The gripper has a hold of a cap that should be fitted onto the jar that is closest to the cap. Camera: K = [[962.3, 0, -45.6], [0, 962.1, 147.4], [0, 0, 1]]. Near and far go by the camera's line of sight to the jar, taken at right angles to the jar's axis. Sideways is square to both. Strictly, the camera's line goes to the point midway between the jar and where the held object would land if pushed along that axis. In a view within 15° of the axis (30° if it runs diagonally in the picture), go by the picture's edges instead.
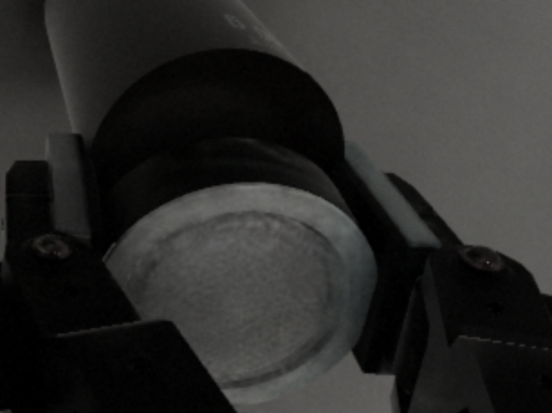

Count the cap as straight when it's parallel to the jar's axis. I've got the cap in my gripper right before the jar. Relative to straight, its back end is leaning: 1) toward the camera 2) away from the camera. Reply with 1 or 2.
2
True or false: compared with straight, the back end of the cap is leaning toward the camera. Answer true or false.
false
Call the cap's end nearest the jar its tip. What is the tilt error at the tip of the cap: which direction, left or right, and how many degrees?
Right, 3°
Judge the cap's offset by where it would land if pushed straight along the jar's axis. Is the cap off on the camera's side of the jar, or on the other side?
the other side
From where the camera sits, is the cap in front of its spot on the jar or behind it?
behind
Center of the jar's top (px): [215, 169]
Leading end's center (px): [213, 251]
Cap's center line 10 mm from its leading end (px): [228, 293]
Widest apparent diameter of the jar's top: 261 px
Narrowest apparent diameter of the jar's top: 222 px
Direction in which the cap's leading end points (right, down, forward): [0.02, -0.50, 0.86]
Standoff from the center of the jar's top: 9 mm
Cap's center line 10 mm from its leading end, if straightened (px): [230, 287]
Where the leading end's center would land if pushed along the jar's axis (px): [201, 223]
